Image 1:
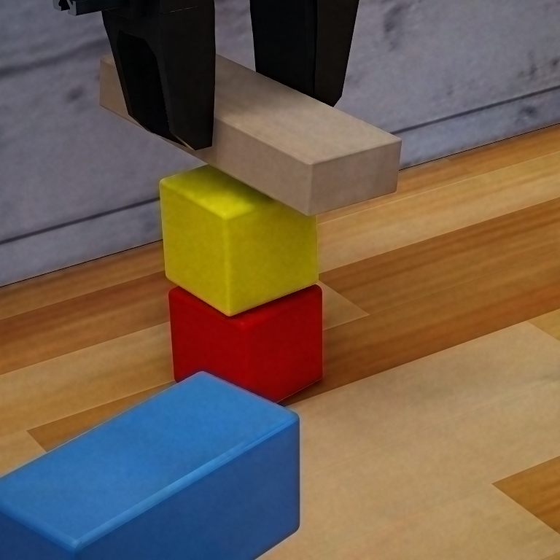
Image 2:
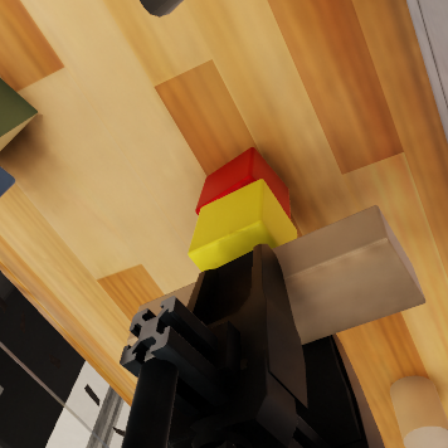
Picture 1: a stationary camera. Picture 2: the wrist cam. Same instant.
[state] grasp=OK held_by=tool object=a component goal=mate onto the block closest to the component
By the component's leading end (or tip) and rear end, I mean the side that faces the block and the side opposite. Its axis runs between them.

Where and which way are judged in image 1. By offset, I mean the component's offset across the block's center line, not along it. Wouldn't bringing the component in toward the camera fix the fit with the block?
Yes

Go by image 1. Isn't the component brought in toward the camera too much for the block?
No

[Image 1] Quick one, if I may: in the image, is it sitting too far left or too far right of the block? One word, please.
right

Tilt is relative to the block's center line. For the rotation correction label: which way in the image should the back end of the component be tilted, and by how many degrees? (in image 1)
Left, 4°
